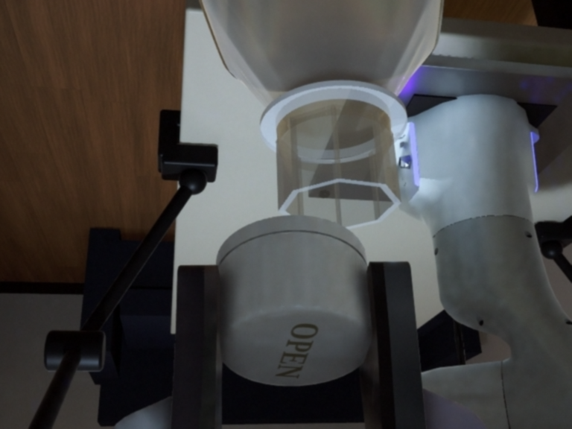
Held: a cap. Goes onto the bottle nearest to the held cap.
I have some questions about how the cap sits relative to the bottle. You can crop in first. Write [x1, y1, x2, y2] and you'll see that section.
[60, 89, 400, 429]
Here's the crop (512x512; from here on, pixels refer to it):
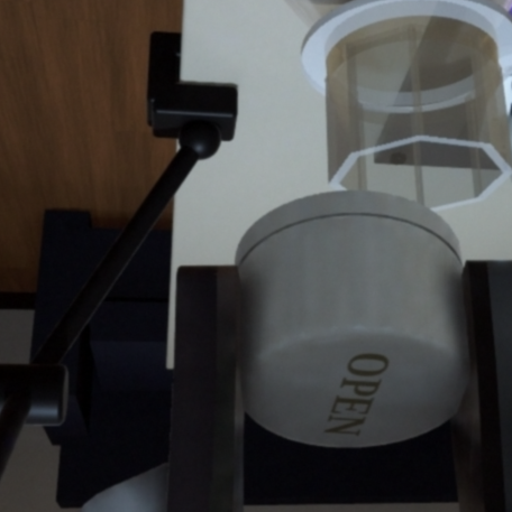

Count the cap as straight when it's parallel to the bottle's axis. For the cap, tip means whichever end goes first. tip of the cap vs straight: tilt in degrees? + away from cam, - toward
+17°

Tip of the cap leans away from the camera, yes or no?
Yes

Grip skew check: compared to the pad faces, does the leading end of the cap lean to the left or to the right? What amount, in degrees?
0°

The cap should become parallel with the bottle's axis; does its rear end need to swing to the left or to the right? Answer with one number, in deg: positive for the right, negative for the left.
-1

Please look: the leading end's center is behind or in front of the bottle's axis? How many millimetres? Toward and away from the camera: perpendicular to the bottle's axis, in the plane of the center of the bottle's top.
Behind, 3 mm

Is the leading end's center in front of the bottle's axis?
No

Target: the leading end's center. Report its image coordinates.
(347, 262)

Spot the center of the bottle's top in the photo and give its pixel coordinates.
(420, 178)

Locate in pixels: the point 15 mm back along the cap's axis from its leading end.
(352, 355)

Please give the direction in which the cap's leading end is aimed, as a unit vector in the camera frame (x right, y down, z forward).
[-0.04, -0.74, 0.67]

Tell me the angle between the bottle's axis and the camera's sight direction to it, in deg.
65°

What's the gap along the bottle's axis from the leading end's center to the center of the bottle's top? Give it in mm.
11 mm

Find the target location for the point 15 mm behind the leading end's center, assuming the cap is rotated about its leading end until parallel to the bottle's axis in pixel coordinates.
(352, 369)

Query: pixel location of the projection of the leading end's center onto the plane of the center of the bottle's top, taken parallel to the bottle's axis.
(344, 190)

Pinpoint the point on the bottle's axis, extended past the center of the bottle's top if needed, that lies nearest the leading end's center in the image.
(425, 251)
